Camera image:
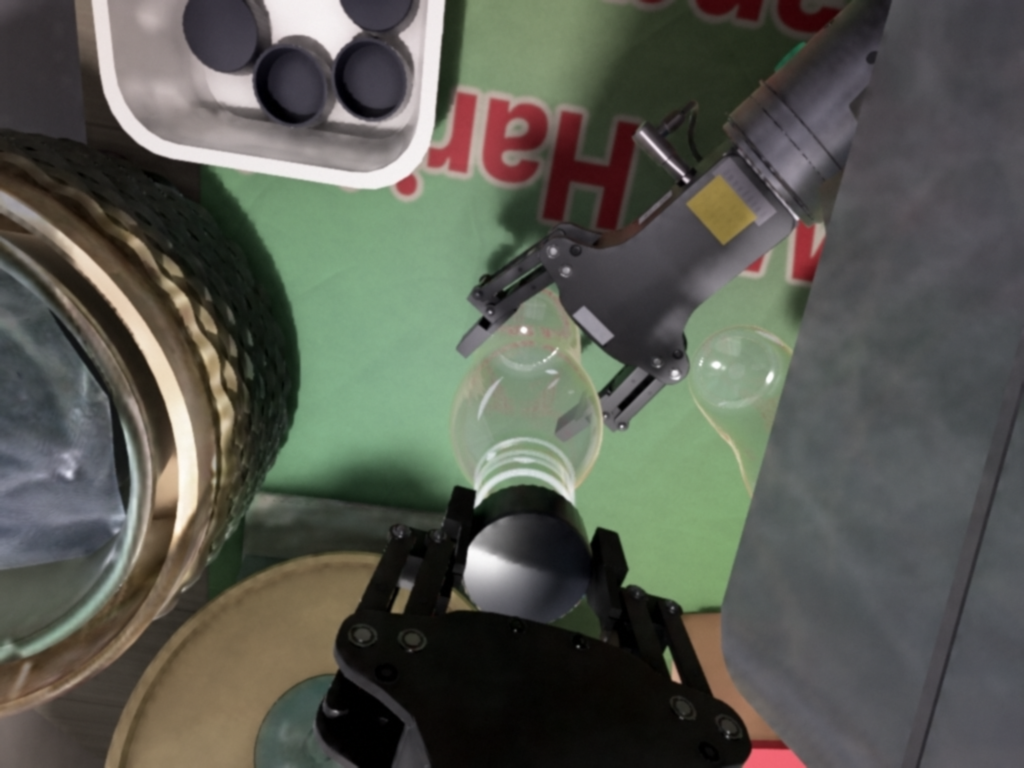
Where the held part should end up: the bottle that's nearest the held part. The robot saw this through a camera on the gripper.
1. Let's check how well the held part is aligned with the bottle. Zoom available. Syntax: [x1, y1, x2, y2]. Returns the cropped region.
[450, 450, 640, 640]
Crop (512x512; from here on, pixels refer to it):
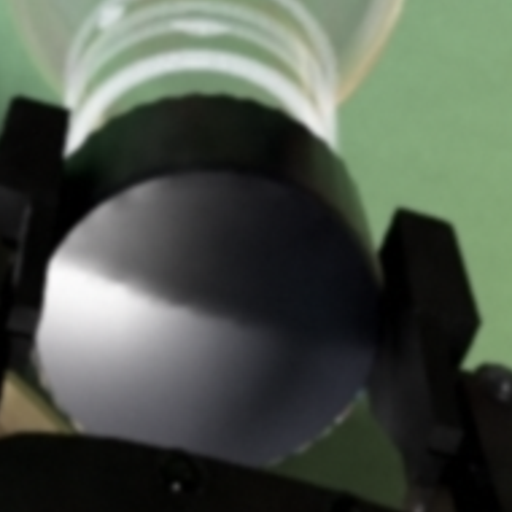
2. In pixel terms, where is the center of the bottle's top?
(198, 174)
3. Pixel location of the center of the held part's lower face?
(202, 244)
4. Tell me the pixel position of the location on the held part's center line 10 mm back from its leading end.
(205, 289)
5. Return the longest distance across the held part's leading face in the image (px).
332
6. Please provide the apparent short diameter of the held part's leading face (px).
295
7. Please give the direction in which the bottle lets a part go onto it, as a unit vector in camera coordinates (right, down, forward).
[0.03, -0.37, 0.93]
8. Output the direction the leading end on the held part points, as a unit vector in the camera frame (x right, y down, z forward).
[-0.01, -0.27, 0.96]
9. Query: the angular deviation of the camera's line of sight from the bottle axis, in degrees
34
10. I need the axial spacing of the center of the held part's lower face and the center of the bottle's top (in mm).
5.9
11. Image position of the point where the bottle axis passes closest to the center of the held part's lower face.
(198, 202)
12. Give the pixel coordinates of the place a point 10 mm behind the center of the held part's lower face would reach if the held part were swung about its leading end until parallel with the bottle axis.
(201, 297)
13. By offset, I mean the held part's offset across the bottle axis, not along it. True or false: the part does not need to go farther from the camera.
True
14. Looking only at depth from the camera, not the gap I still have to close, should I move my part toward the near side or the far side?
Toward the near side.
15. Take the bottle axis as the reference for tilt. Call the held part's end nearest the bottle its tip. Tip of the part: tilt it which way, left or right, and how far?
2° to the right
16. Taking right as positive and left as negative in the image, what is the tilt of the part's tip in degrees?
-2°
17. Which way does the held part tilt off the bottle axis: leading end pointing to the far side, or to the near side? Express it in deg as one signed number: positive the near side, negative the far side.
-6
